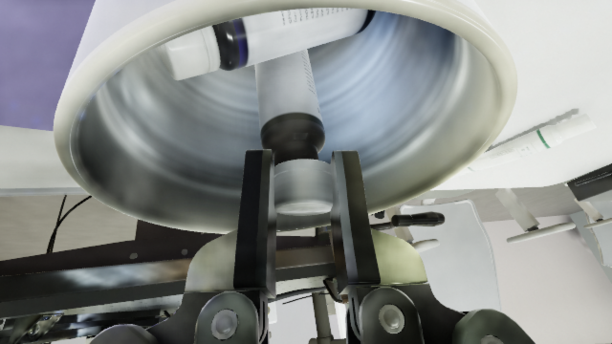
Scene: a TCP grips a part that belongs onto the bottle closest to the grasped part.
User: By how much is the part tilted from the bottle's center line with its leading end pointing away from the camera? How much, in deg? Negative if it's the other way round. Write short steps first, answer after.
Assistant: If it were straight, the part would be seen about 63° from end-on
It's seen about 69° from end-on
Its rear end leans 69 - 63 = 6° away from the camera, so its leading end points towards the camera
So: -6

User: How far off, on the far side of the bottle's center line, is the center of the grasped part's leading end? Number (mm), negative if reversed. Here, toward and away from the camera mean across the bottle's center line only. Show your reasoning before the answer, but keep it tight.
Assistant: Leading end at (303, 171), bottle at (297, 165)
Gap along the axis ≈ 3.5 mm
Pushed straight on, it lands at (301, 162)
Its miss has a component of 2.3 px towards the camera
Scale that way ≈ 1.34 px/mm
Offset = 2.3 / 1.34 = 1.7 mm
So: -1.7

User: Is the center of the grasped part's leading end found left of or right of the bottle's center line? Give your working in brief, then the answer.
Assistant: Leading end at (303, 171), bottle at (297, 165)
Gap along the axis ≈ 3.5 mm
Pushed straight on, it lands at (301, 162)
Its miss has a component of 5.0 px right
Scale that way ≈ 2.83 px/mm
Offset = 5.0 / 2.83 = 1.8 mm
So: right

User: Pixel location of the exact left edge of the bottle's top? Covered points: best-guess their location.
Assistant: (274, 168)

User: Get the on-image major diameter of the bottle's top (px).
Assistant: 45

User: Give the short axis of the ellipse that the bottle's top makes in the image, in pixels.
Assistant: 21

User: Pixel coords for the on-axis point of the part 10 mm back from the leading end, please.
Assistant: (303, 199)
